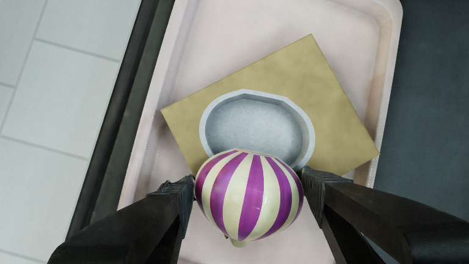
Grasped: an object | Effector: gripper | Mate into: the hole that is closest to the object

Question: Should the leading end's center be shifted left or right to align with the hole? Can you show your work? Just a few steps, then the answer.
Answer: Leading end at [247, 191], hole at [256, 136]
Gap along the axis ≈ 2.5 mm
Pushed straight in, it lands at [247, 191]
Its miss has a component of 9.8 px left
Scale that way ≈ 1.83 px/mm
Offset = 9.8 / 1.83 = 5.4 mm
=> Right

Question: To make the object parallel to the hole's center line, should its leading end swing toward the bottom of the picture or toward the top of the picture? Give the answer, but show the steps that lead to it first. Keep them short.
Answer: Leading end at [247, 191]
30 mm back along its center line: [252, 206]
If it were straight, that would be at [252, 199]
The difference has a component of 6.7 px toward the bottom of the picture
At about 2.4 px/mm, that's 6.7 / 2.4 = 2.8 mm
Its rear end leans asin(2.8 / 30) = 5° that way, so its leading end points toward the top of the picture
=> Down

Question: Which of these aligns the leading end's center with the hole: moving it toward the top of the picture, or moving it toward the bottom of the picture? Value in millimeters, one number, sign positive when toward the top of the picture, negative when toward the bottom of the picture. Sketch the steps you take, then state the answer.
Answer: Leading end at [247, 191], hole at [256, 136]
Gap along the axis ≈ 2.5 mm
Pushed straight in, it lands at [247, 191]
Its miss has a component of 55.2 px toward the bottom of the picture
Scale that way ≈ 1.85 px/mm
Offset = 55.2 / 1.85 = 29.8 mm
=> 29.8

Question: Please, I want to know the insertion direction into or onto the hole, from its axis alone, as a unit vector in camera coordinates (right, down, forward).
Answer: [-0.02, 0.10, 1.00]

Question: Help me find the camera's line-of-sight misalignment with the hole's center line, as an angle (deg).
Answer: 7 deg

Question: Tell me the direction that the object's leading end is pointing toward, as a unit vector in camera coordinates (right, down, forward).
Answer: [-0.02, 0.00, 1.00]
